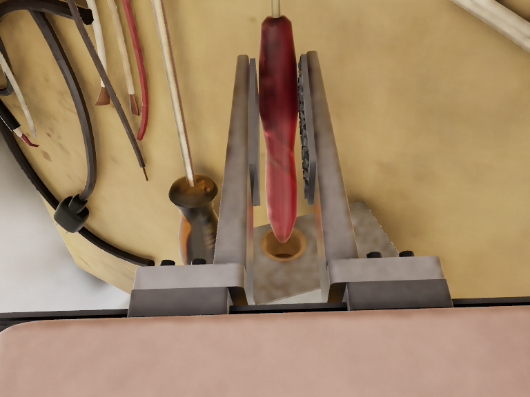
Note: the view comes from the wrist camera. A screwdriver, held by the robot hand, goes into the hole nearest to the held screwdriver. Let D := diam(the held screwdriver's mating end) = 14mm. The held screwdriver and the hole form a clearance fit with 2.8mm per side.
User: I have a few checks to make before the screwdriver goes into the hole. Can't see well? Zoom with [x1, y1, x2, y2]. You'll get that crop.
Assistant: [210, 160, 350, 300]
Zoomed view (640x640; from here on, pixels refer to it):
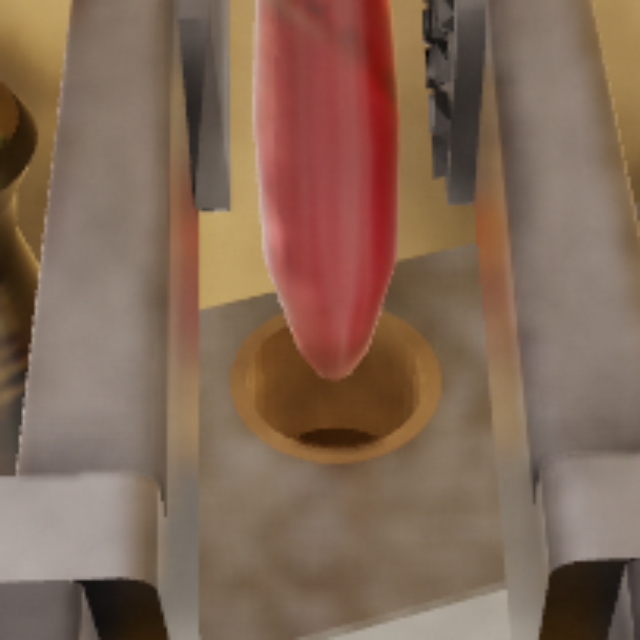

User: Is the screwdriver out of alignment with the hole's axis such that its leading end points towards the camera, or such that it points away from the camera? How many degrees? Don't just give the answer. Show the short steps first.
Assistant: Leading end at x=334, y=366
30 mm back along its center line: x=326, y=154
If it were straight, that would be at x=332, y=167
The difference has a component of 13.3 px away from the camera
At about 6.95 px/mm, that's 13.3 / 6.95 = 1.9 mm
Its back end leans asin(1.9 / 30) = 4° that way, so its leading end points towards the camera
=> 4° towards

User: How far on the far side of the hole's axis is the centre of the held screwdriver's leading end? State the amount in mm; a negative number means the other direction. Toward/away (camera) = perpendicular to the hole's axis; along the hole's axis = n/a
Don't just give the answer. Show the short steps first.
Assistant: Leading end at x=334, y=366, hole at x=335, y=379
Gap along the axis ≈ 4.7 mm
Pushed straight in, it lands at x=334, y=394
Its miss has a component of 15.3 px towards the camera
Scale that way ≈ 6.93 px/mm
Offset = 15.3 / 6.93 = 2.2 mm
=> -2.2

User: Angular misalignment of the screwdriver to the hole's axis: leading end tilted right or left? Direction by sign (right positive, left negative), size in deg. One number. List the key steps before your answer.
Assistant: Leading end at x=334, y=366
30 mm back along its center line: x=326, y=154
If it were straight, that would be at x=332, y=167
The difference has a component of 5.9 px left
At about 10.09 px/mm, that's 5.9 / 10.09 = 0.6 mm
Its back end leans asin(0.6 / 30) = 1° that way, so its leading end points right
=> 1
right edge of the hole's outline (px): x=424, y=378
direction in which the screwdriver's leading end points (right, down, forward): [0.05, 0.76, 0.65]
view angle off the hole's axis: 40°
